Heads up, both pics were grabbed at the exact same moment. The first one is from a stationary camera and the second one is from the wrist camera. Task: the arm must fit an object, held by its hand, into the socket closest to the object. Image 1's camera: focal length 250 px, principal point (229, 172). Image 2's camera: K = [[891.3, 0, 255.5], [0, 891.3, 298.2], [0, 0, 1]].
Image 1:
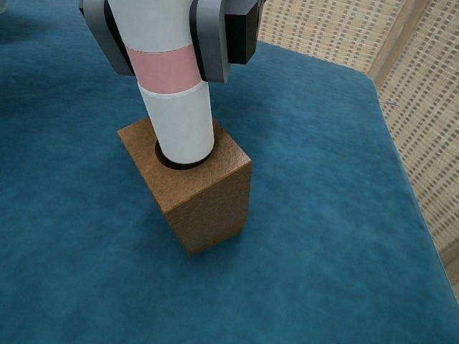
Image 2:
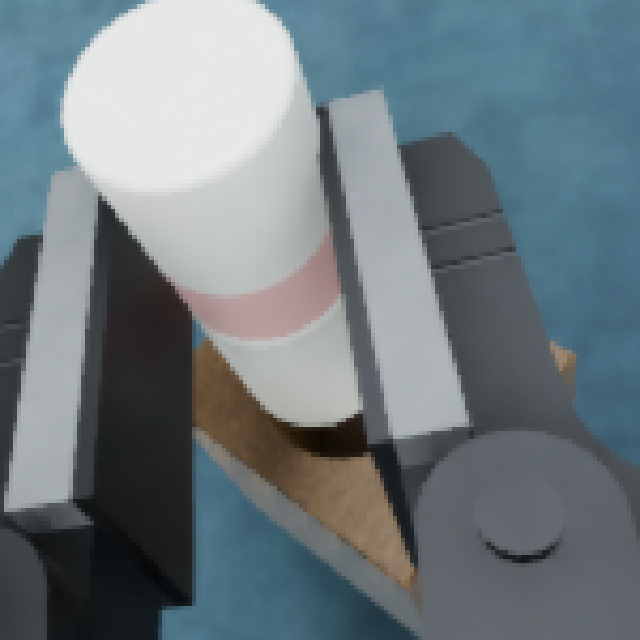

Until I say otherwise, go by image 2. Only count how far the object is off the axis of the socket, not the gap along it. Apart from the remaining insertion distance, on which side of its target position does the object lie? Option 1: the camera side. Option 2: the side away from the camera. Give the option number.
2
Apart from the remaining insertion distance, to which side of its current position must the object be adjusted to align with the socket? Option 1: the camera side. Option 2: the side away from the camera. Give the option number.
1
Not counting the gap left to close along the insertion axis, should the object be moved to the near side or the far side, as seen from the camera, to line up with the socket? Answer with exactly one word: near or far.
near
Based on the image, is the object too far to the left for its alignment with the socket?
Yes
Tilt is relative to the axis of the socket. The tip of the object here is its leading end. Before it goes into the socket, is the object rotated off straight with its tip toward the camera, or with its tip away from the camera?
It's rotated with its tip away from the camera.
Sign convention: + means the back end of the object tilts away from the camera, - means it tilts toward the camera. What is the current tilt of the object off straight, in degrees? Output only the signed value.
-5
